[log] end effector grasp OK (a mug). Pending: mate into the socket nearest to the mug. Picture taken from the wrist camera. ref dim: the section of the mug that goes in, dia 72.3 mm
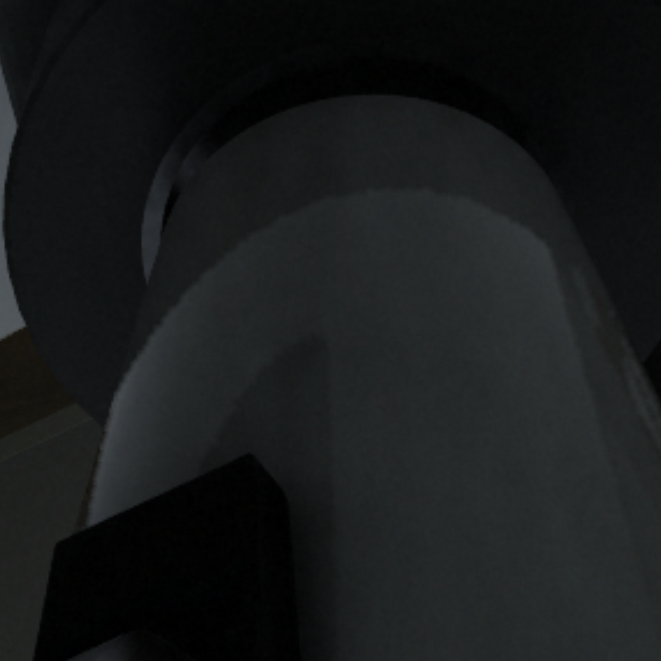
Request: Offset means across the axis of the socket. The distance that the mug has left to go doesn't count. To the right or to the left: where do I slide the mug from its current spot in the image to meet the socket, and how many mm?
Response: To the right, 0.6 mm

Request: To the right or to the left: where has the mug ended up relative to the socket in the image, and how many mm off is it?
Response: To the left, 0.6 mm

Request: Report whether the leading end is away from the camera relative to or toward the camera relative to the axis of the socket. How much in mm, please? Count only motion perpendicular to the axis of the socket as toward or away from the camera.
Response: toward, 4.0 mm

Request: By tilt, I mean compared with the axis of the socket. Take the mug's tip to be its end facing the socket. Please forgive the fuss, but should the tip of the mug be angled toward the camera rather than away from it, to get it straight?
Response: No

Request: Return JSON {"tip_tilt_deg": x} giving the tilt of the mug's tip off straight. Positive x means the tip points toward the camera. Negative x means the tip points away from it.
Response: {"tip_tilt_deg": 2}

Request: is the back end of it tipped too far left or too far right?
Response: left

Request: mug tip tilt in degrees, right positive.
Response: 5
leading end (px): (361, 281)
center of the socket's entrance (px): (356, 246)
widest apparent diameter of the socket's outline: 399 px
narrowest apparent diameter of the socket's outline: 338 px
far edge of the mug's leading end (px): (399, 430)
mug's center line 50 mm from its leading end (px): (376, 489)
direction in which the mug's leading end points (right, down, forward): [0.08, -0.61, 0.79]
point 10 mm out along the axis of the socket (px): (363, 274)
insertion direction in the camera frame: [0.00, -0.56, 0.83]
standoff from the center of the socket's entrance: 18.3 mm
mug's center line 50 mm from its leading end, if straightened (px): (409, 475)
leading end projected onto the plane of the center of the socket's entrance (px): (348, 229)
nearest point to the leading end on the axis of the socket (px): (369, 299)
